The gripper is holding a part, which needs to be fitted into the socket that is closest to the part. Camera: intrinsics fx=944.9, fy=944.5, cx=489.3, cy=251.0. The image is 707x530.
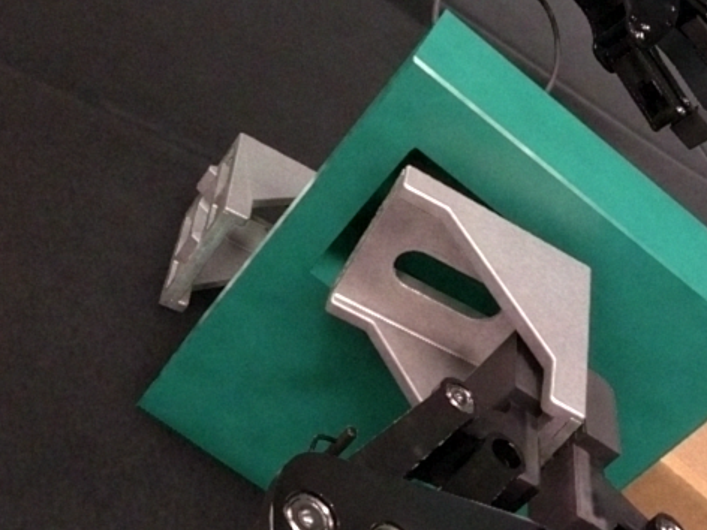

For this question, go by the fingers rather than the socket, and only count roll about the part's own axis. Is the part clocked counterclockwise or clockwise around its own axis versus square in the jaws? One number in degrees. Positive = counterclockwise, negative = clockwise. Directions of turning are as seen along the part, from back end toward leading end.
8
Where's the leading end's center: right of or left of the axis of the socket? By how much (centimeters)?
Right, 0.3 cm
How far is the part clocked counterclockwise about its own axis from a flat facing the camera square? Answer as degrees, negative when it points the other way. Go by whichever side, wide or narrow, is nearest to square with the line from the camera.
-18
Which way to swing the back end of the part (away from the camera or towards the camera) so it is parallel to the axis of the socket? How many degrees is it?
Towards, 9°
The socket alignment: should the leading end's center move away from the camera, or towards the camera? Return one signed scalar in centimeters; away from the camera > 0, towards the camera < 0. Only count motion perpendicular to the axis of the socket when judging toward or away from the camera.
0.4
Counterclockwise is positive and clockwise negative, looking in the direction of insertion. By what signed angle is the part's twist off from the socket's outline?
+8°
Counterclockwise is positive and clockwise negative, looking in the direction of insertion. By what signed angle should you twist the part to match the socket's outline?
-8°
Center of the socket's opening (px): (445, 276)
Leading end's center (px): (462, 272)
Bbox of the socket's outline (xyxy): [307, 145, 586, 392]
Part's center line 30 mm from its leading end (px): (436, 379)
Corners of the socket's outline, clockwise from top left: (413, 145), (586, 282), (472, 392), (307, 270)
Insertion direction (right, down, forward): [0.11, -0.45, 0.88]
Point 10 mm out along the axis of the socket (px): (436, 301)
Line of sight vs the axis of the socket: 30°
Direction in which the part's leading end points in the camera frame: [0.12, -0.59, 0.80]
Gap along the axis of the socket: 0.3 cm
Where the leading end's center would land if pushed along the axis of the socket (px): (464, 264)
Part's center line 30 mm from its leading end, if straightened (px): (436, 357)
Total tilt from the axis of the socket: 9°
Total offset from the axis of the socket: 0.5 cm
